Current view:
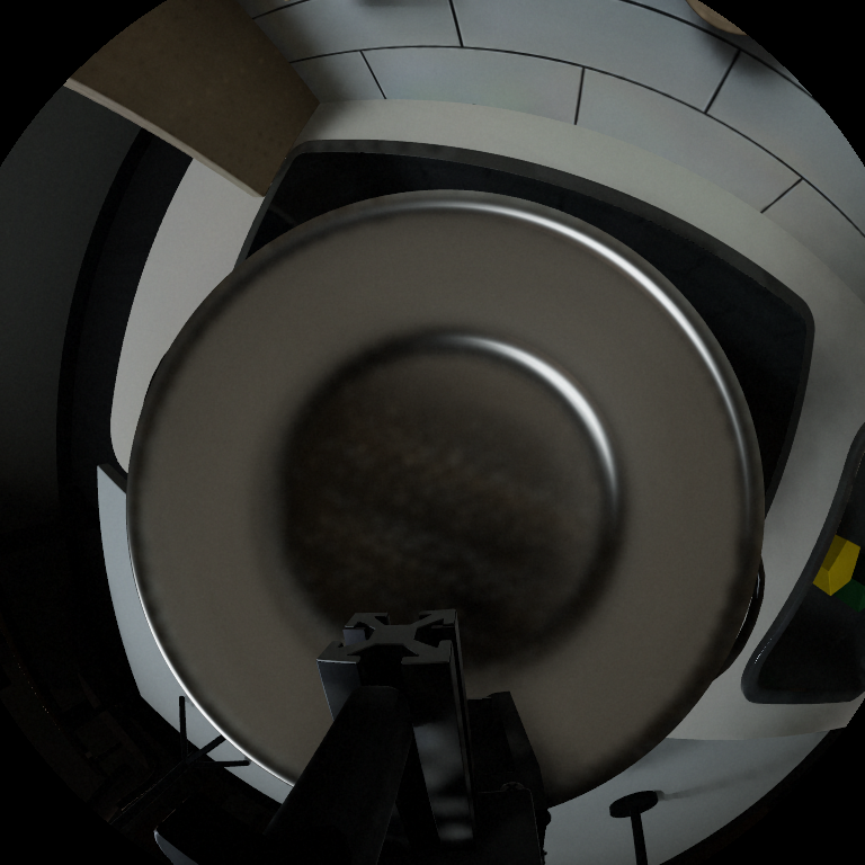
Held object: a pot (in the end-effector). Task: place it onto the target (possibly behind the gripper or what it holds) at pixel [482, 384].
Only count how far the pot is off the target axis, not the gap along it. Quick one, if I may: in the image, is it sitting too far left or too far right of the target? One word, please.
left
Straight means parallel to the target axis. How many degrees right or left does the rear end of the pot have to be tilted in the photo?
6° left.
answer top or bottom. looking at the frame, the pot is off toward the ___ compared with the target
bottom
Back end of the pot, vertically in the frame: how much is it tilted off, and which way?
16°, up
